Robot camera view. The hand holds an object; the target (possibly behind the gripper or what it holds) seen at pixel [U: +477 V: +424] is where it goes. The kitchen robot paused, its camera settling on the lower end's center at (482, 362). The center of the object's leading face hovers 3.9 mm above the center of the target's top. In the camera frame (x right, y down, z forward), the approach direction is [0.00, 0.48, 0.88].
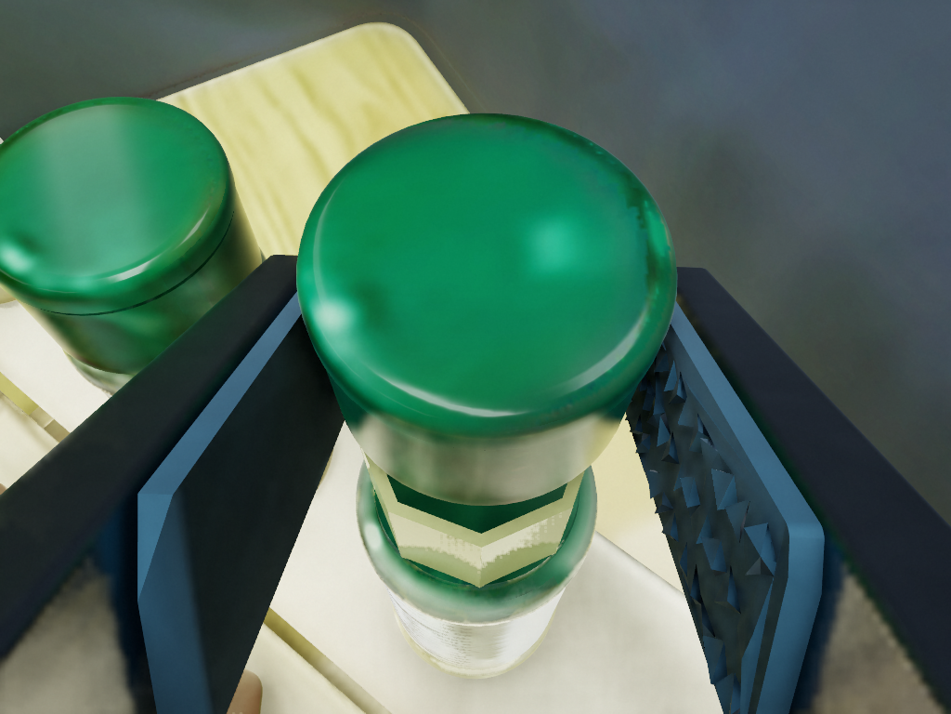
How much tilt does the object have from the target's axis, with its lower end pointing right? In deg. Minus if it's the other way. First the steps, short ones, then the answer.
Lower end at (482, 362)
20 mm back along its center line: (486, 268)
If it were straight, that would be at (485, 263)
The difference has a component of 1.8 px right
At about 10.61 px/mm, that's 1.8 / 10.61 = 0.2 mm
Its top leans asin(0.2 / 20) = 1° that way, so its lower end points left
Answer: -1
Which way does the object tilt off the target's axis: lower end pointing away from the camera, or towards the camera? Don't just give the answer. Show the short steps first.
If it were straight, the object would be seen about 28° from end-on
It's seen about 27° from end-on
Its top leans 28 - 27 = 1° towards the camera, so its lower end points away from the camera
Answer: away
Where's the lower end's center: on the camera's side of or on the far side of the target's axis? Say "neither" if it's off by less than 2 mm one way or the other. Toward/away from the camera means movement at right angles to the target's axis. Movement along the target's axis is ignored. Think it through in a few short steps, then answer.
Lower end at (482, 362), target at (477, 424)
Gap along the axis ≈ 3.9 mm
Pushed straight on, it lands at (482, 378)
Its miss has a component of 46.3 px away from the camera
Scale that way ≈ 7.6 px/mm
Offset = 46.3 / 7.6 = 6.1 mm
Answer: far side
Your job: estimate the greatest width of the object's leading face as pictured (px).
295 px
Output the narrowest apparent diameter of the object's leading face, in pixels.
264 px
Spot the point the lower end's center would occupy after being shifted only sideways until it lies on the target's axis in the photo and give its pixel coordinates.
(478, 410)
